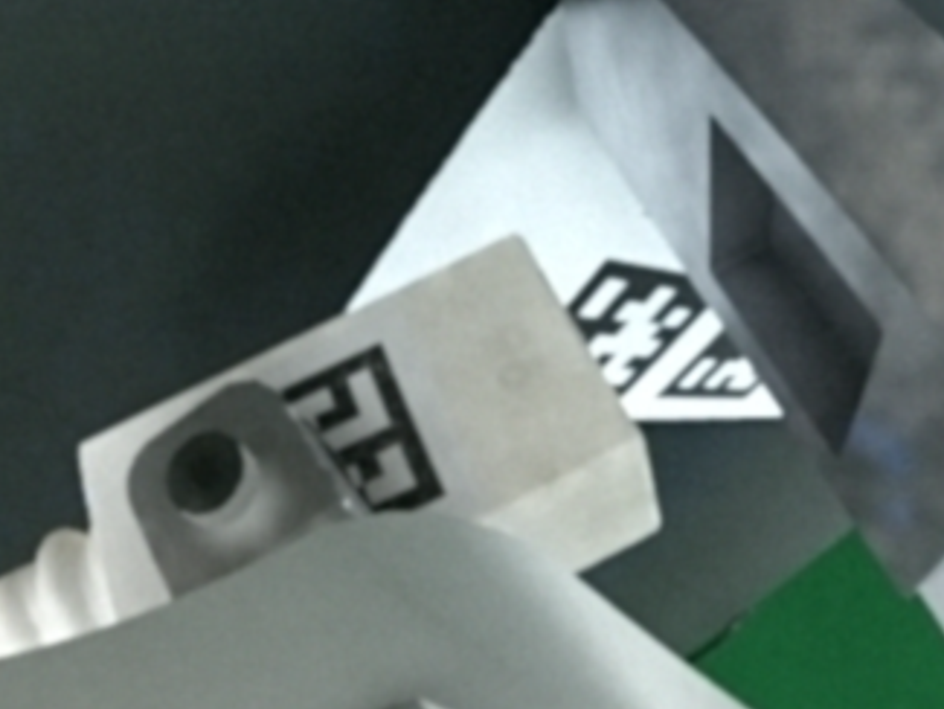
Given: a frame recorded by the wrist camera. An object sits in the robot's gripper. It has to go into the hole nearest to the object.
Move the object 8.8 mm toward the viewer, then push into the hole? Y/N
Yes. It's already straight, so go ahead.
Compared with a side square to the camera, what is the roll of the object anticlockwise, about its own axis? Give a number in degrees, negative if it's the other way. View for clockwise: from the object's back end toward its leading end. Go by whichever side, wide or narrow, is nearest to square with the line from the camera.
26
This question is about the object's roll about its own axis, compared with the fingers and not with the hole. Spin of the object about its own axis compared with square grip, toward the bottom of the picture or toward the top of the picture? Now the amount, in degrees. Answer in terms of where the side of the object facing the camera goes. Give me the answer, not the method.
2° down
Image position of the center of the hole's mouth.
[779, 296]
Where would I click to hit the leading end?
[593, 387]
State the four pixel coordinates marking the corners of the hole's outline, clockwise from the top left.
[708, 108], [885, 330], [838, 462], [708, 272]
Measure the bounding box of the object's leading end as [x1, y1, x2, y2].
[518, 226, 662, 528]
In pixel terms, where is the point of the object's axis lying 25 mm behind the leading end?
[405, 481]
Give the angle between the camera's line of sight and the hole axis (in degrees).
70
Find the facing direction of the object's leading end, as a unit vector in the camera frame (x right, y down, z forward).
[0.88, -0.43, 0.21]
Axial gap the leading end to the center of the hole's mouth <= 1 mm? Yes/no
no
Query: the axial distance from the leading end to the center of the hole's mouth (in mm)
22.8
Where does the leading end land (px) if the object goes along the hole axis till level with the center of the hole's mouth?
[758, 306]
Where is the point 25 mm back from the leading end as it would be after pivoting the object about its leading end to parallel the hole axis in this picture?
[403, 476]
